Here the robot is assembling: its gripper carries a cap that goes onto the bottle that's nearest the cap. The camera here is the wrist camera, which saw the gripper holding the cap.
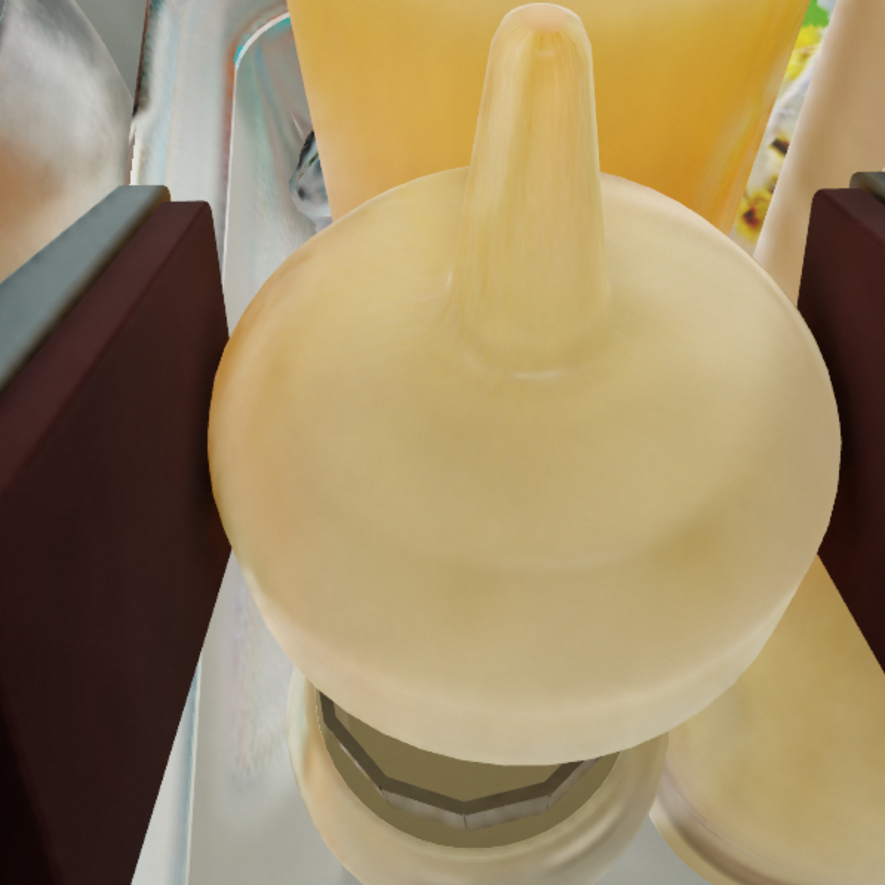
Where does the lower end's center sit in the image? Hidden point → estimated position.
(518, 492)
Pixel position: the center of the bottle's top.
(470, 645)
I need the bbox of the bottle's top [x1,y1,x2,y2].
[312, 500, 628, 812]
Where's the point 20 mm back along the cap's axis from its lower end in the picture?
(526, 326)
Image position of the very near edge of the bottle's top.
(478, 813)
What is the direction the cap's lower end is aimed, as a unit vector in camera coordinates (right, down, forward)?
[0.00, 0.57, 0.82]
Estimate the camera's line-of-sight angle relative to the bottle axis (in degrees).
17
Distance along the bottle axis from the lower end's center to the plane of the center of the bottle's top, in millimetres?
43 mm
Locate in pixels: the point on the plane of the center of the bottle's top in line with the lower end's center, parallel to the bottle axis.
(516, 651)
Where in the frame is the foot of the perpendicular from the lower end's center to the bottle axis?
(451, 483)
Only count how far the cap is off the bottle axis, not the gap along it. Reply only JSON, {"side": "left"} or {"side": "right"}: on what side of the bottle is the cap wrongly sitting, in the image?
{"side": "right"}
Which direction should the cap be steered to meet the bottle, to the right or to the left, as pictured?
It should be steered to the left.
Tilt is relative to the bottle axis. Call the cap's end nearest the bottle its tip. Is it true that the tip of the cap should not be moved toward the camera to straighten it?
Yes
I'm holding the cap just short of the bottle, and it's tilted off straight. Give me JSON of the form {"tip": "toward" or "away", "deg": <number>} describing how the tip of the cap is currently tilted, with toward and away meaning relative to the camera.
{"tip": "toward", "deg": 5}
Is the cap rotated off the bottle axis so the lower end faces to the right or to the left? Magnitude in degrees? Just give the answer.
2° left
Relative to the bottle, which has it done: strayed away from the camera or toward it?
toward
